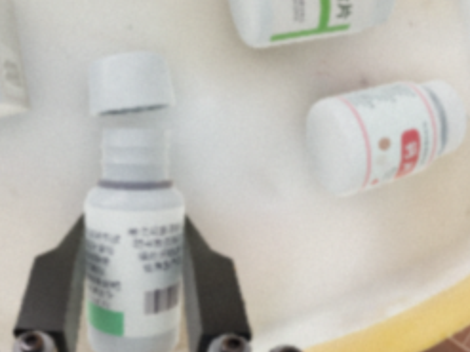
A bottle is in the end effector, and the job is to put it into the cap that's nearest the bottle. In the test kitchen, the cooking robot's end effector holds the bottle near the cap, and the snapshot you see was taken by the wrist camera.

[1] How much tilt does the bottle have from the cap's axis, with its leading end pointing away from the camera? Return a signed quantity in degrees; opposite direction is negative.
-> 1
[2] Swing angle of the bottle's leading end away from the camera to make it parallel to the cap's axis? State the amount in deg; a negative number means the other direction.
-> -1
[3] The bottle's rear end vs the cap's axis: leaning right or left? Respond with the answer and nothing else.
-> left
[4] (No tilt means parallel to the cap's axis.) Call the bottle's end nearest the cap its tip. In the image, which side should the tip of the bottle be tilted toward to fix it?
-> Left
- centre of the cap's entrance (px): (133, 110)
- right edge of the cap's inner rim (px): (171, 105)
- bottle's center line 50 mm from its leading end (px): (134, 274)
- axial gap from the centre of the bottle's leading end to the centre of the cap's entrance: 6.5 mm
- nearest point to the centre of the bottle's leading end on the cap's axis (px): (135, 129)
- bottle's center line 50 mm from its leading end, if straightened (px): (152, 273)
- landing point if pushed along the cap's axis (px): (133, 110)
